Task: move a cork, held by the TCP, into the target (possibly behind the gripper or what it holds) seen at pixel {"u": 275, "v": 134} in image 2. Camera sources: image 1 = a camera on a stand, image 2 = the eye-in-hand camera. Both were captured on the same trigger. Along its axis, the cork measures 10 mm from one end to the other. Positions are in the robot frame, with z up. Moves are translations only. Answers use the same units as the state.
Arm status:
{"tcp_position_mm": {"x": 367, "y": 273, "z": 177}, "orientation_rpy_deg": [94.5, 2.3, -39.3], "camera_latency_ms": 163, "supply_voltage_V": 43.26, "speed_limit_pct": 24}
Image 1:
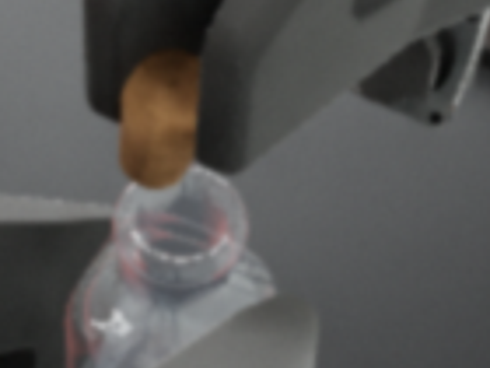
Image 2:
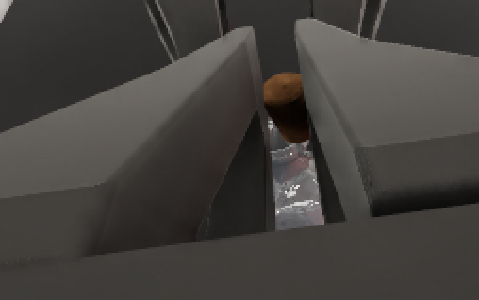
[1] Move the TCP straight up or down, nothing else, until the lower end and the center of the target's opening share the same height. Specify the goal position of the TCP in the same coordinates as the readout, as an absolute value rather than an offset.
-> {"x": 367, "y": 273, "z": 176}
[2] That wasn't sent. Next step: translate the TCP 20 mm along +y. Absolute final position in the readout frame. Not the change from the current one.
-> {"x": 367, "y": 293, "z": 177}
